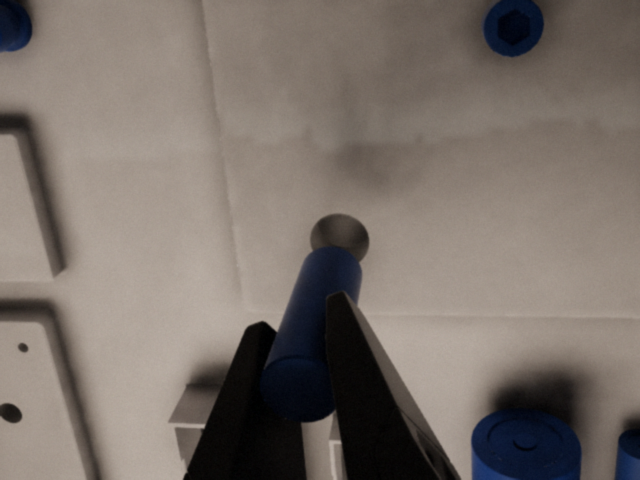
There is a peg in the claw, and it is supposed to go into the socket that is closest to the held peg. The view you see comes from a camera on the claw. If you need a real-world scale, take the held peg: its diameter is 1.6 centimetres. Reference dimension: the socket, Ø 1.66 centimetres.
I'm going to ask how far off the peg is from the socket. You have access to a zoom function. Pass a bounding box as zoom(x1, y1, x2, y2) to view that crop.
zoom(160, 110, 460, 410)
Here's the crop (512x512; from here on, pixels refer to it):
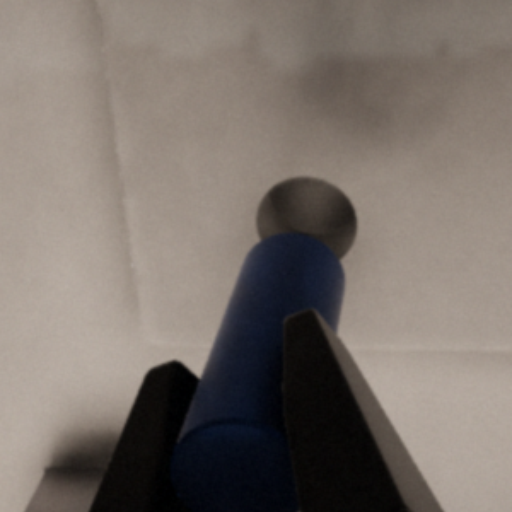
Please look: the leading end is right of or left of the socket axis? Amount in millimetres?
0 mm
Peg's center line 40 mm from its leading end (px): x=251, y=432
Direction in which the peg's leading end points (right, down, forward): [0.14, -0.41, 0.90]
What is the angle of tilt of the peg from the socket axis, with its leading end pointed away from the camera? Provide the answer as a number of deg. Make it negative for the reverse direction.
0.4
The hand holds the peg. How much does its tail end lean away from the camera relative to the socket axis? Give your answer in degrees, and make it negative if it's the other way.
-0.4
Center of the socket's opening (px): x=306, y=223
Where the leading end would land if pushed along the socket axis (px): x=308, y=223
